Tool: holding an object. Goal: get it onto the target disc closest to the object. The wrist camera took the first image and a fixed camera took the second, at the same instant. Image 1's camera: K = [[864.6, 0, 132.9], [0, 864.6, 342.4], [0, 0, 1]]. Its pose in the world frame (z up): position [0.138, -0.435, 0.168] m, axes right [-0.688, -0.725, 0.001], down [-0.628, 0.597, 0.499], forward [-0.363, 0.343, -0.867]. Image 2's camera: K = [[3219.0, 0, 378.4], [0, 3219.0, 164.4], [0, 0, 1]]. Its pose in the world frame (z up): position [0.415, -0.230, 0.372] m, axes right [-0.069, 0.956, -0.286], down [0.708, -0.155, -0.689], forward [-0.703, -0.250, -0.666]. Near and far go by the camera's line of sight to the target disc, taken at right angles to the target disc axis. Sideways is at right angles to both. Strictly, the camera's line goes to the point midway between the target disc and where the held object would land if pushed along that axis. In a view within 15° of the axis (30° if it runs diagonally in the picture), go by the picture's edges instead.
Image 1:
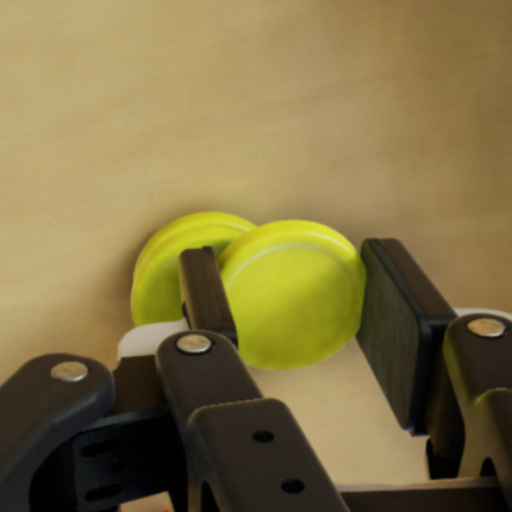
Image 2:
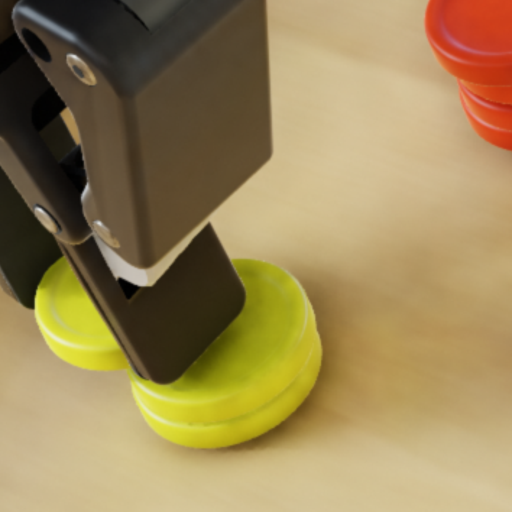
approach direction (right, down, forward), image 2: [0.29, 0.69, 0.67]
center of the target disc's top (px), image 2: [213, 328]
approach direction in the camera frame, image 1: [0.00, -0.50, 0.87]
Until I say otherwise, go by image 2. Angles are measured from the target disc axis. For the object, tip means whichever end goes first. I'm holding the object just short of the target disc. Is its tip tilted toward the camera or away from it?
Toward the camera.
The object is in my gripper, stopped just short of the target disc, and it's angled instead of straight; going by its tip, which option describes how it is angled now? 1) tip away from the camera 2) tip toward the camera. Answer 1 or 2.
2
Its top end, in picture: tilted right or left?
right
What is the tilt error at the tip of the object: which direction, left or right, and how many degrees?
Left, 3°
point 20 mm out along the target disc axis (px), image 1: [218, 359]
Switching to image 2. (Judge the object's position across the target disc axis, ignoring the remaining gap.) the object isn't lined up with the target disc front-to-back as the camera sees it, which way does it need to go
forward, toward the camera
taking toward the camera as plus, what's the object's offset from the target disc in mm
-11.8 mm
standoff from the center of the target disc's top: 0.0018 m
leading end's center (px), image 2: [135, 303]
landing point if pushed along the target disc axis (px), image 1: [282, 287]
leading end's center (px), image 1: [284, 291]
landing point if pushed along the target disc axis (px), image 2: [139, 310]
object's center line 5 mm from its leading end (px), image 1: [288, 303]
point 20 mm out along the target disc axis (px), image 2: [173, 245]
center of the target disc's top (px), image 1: [209, 308]
